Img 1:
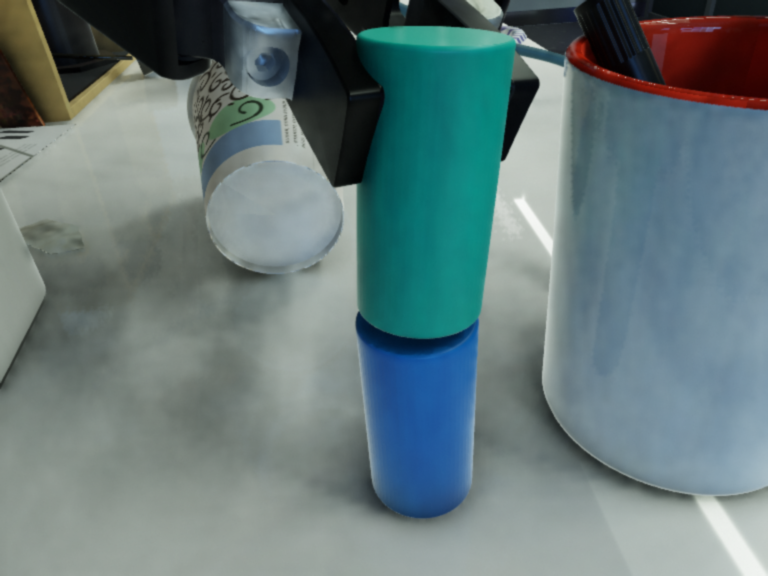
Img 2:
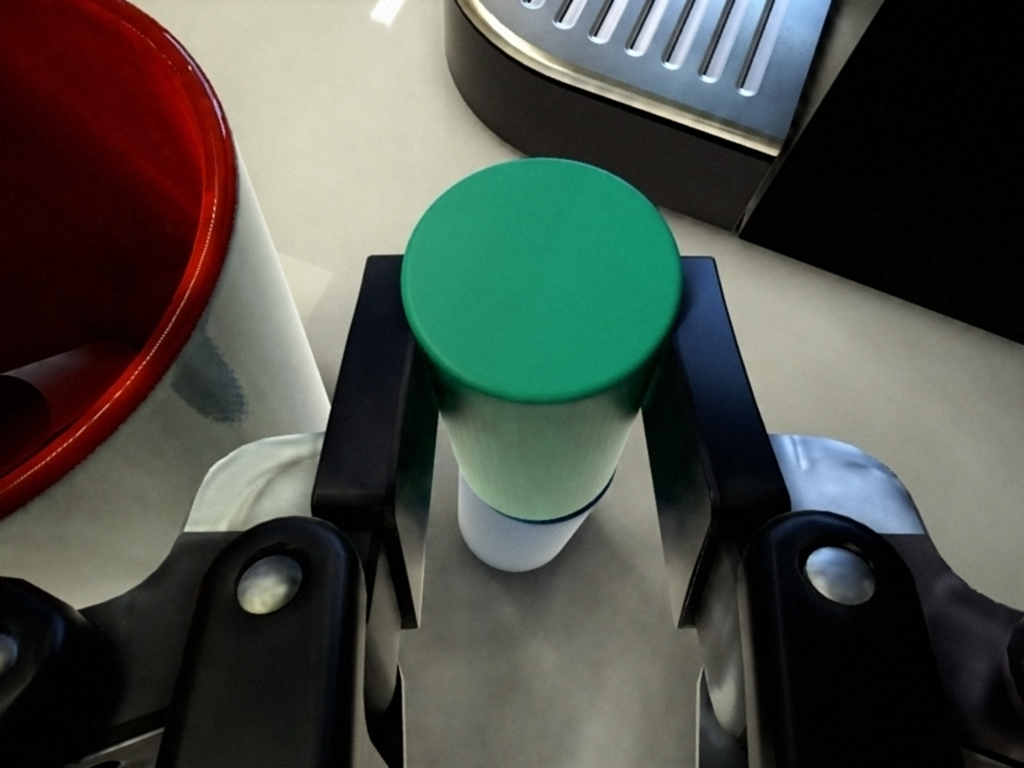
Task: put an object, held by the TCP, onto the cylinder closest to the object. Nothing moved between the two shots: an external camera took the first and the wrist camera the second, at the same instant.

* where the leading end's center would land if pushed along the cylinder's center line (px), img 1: [418, 314]
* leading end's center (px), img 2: [537, 439]
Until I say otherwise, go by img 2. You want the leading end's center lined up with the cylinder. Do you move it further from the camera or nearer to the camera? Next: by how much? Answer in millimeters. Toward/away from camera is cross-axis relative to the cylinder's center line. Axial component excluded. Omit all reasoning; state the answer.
further, 0.5 mm
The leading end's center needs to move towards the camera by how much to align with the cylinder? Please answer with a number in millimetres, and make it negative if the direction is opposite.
-0.5
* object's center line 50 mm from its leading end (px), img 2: [540, 310]
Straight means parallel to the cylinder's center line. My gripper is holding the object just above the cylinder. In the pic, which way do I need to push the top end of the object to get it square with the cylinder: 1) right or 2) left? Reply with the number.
1
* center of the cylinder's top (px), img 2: [539, 443]
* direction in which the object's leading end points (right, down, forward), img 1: [-0.02, 0.86, 0.51]
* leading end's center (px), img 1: [418, 304]
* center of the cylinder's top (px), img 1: [416, 316]
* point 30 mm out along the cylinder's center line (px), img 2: [560, 380]
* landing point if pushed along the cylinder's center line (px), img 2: [535, 445]
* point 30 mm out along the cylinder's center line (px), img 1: [413, 201]
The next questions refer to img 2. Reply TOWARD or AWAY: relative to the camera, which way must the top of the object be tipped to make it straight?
AWAY
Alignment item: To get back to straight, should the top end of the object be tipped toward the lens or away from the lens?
The top end should be tipped 2° away from the lens.
